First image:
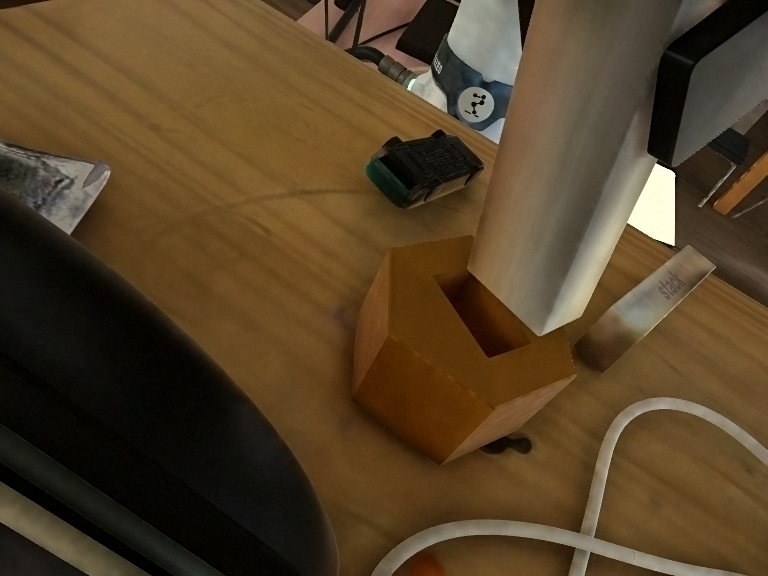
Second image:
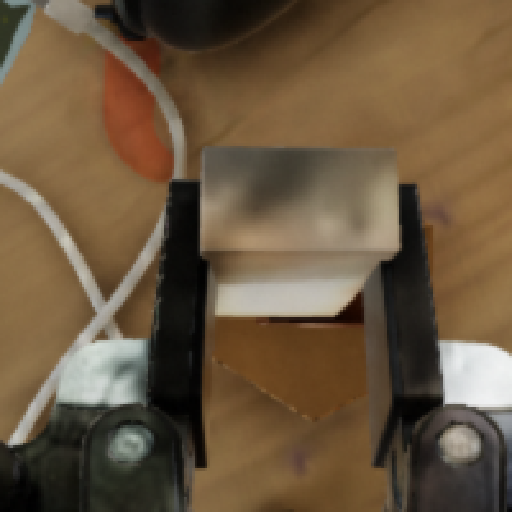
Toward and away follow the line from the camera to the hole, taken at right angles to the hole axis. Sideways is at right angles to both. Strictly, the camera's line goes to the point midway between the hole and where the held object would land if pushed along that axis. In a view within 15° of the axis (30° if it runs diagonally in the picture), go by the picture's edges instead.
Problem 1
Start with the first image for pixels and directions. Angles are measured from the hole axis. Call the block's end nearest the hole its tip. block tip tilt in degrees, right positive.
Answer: 14
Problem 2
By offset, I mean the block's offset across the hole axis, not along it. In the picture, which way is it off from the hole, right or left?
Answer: right
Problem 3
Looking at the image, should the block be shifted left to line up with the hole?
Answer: Yes
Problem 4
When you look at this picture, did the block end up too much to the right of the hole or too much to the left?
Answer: right
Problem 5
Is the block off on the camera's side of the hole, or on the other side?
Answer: the camera's side
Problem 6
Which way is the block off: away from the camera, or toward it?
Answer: toward
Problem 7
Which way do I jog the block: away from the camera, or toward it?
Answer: away
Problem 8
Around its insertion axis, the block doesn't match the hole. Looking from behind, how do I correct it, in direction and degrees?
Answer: Clockwise by 2°
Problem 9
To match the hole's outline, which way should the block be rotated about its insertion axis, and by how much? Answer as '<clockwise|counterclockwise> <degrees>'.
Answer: clockwise 2
